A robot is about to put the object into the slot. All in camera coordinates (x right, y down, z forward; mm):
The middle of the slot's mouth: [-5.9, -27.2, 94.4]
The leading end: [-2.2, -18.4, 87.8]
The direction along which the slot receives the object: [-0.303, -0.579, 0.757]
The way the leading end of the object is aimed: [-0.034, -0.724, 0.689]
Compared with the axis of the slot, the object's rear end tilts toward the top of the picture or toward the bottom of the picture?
Down

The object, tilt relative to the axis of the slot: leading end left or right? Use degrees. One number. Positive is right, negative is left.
15

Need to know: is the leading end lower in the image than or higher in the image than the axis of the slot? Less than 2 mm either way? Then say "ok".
Lower
